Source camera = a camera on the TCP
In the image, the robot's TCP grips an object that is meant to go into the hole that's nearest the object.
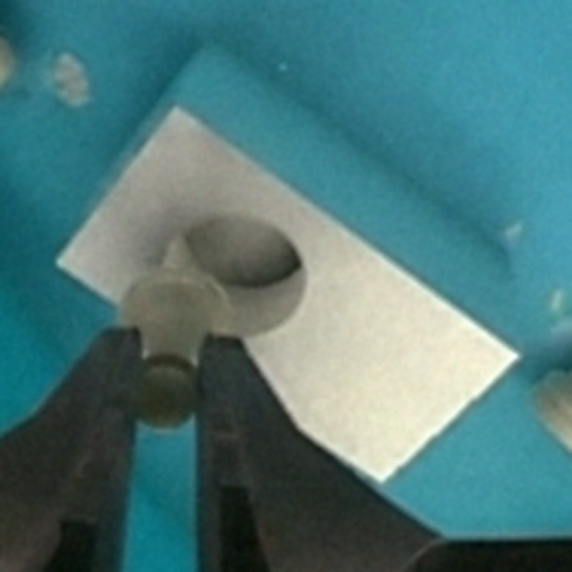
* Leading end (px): (176, 313)
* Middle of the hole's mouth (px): (234, 276)
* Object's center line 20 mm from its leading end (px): (164, 398)
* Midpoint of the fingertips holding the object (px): (168, 322)
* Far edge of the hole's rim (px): (215, 333)
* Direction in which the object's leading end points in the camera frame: [0.06, -0.42, 0.91]

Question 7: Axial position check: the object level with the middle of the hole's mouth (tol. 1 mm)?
No
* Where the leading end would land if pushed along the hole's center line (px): (185, 286)
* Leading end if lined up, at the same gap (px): (226, 303)

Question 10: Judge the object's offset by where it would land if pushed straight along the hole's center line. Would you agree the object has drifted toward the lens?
No

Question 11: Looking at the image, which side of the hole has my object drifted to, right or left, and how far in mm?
Left, 6.3 mm
